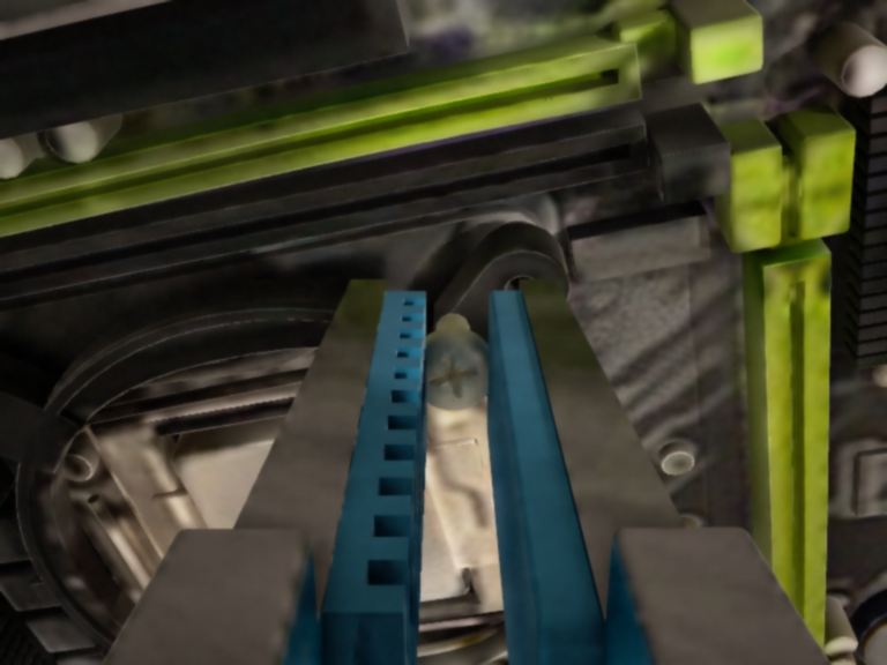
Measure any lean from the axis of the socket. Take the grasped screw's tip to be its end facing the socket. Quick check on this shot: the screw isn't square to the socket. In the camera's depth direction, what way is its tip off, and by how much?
Away from the camera, 16°

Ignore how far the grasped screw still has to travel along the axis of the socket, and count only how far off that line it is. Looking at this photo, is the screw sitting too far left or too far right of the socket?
It's sitting too far left.
